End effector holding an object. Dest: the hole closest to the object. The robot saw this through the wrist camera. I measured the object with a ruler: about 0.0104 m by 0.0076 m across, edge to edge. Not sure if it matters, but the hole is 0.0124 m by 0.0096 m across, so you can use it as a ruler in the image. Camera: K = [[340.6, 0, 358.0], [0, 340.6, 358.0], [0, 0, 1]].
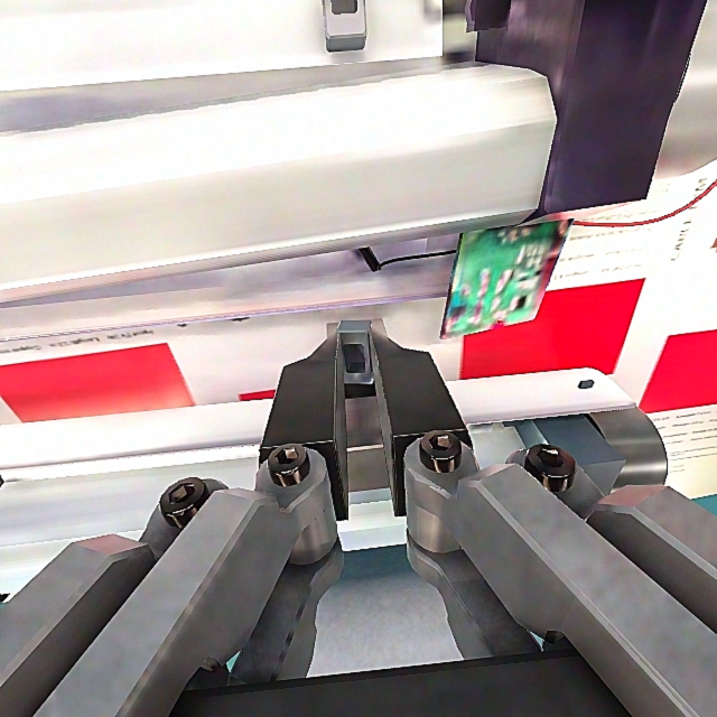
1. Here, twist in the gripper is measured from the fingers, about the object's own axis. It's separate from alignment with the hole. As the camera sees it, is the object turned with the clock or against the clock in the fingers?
with

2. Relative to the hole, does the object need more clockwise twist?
No.

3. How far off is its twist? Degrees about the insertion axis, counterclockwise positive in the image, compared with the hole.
-13
